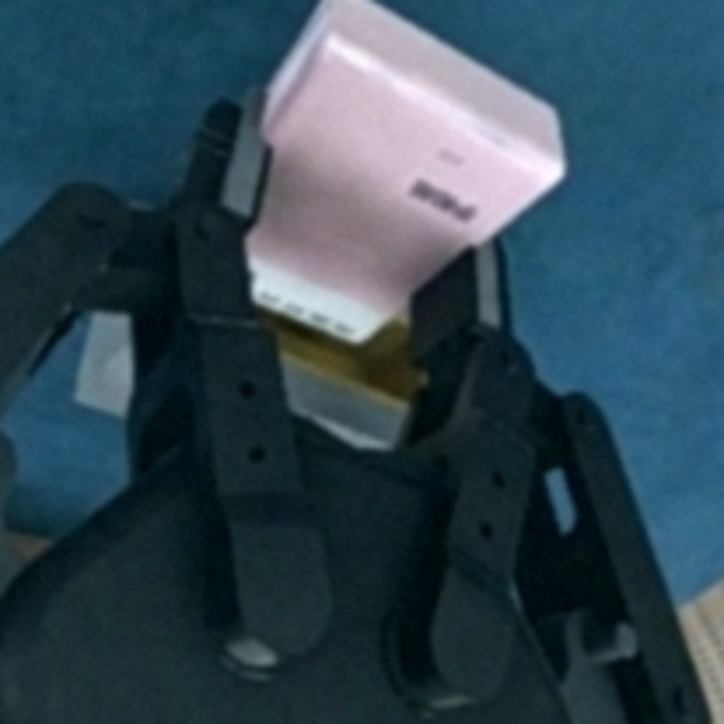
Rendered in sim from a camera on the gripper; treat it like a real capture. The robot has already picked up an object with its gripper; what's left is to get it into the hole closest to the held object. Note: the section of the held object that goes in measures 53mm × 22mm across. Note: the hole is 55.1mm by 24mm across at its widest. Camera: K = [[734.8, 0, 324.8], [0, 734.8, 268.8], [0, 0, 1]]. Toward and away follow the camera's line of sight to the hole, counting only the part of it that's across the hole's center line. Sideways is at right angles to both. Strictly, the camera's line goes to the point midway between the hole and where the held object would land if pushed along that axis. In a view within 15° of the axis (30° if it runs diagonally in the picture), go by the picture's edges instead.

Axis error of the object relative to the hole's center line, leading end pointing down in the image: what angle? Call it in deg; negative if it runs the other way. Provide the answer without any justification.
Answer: +6
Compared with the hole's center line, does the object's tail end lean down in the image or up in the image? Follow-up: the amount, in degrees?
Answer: Up, 6°
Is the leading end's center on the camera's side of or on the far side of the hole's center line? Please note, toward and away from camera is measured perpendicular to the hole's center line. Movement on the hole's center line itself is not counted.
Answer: Camera's side
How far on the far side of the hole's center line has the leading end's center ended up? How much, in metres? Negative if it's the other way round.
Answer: -0.0109
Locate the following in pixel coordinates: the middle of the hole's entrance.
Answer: (344, 335)
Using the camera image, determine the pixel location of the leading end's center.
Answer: (276, 280)
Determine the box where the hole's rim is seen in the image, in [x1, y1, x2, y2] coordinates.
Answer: [248, 258, 425, 409]
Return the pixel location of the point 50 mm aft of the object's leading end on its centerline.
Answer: (383, 156)
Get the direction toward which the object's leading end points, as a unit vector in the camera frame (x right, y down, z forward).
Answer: [-0.49, 0.52, 0.70]
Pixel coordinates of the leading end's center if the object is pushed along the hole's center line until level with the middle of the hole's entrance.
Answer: (269, 286)
